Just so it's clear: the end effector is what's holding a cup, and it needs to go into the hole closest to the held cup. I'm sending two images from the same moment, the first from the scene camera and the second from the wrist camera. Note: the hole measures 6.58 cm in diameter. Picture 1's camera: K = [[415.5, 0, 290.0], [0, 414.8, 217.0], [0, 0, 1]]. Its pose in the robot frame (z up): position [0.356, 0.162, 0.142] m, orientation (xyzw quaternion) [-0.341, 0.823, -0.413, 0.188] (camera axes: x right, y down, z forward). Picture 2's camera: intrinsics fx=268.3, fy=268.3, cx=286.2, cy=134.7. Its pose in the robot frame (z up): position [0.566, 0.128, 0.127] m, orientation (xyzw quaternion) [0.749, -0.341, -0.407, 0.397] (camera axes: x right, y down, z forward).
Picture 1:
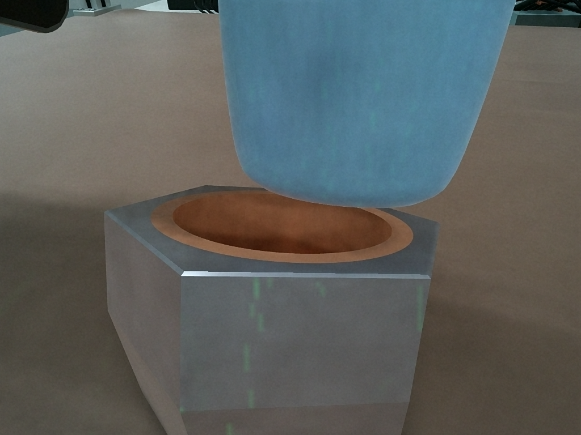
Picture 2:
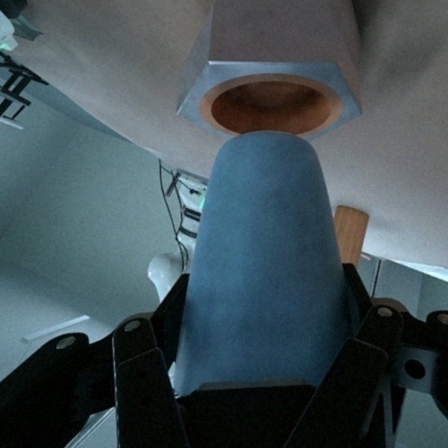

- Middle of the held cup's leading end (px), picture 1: [339, 189]
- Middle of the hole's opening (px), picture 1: [283, 216]
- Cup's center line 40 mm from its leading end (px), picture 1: [356, 36]
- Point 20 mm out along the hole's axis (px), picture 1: [288, 151]
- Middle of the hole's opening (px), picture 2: [272, 115]
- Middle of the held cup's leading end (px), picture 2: [267, 145]
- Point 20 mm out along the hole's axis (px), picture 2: [272, 148]
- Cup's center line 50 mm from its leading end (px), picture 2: [267, 234]
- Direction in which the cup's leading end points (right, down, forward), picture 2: [-0.03, -0.92, 0.39]
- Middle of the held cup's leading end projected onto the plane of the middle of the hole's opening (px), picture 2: [267, 128]
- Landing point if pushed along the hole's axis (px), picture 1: [335, 228]
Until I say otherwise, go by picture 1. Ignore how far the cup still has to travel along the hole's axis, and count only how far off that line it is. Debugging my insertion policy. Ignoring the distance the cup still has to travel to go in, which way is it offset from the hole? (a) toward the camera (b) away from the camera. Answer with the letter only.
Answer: a
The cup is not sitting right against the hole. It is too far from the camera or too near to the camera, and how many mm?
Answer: Too near to the camera, by 8 mm.
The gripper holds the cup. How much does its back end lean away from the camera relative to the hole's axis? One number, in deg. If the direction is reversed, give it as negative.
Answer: -0.2
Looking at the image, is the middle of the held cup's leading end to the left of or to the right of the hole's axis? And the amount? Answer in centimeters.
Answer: Right, 1.6 cm
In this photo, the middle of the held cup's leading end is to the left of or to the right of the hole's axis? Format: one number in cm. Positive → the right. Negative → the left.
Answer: 1.6
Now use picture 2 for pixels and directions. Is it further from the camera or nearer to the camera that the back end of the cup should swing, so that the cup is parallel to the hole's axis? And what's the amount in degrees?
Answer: Further, 0.1°
